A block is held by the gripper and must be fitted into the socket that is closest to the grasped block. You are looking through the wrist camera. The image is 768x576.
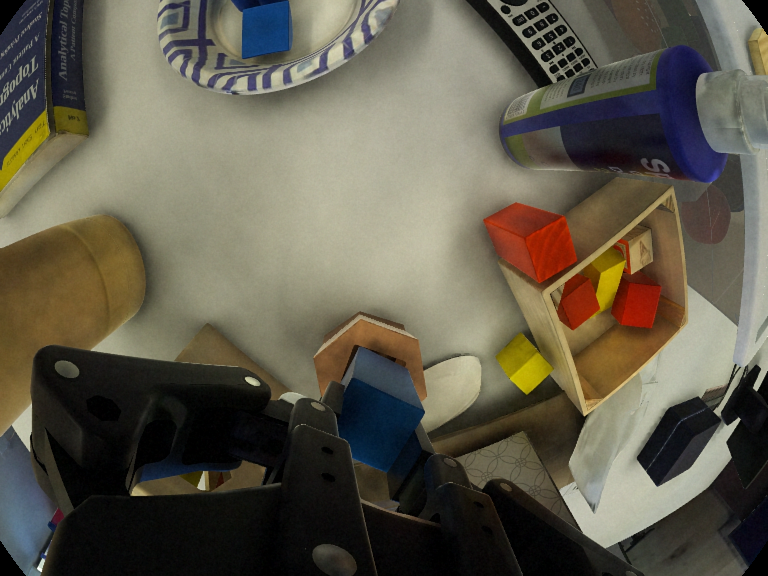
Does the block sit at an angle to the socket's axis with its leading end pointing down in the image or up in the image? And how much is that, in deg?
2° up
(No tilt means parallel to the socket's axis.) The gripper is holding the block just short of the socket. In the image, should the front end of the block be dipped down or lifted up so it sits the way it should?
down
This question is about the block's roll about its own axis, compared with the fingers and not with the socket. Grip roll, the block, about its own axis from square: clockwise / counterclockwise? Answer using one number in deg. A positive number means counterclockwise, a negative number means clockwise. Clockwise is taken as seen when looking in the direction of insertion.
0
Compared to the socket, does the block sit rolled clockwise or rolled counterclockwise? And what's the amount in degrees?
7° clockwise
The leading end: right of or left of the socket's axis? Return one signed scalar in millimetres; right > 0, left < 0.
0
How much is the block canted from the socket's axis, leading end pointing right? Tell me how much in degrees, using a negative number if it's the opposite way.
3
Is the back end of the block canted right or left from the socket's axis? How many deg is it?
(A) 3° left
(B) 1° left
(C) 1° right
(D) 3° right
A
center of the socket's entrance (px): (371, 379)
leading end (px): (372, 380)
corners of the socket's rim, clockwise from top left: (354, 343), (407, 361), (387, 412), (335, 395)
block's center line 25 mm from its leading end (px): (371, 396)
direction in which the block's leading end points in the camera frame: [-0.03, 0.00, 1.00]
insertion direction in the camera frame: [-0.09, 0.03, 1.00]
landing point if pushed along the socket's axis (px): (371, 379)
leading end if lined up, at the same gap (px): (371, 380)
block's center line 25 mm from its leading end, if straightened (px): (374, 394)
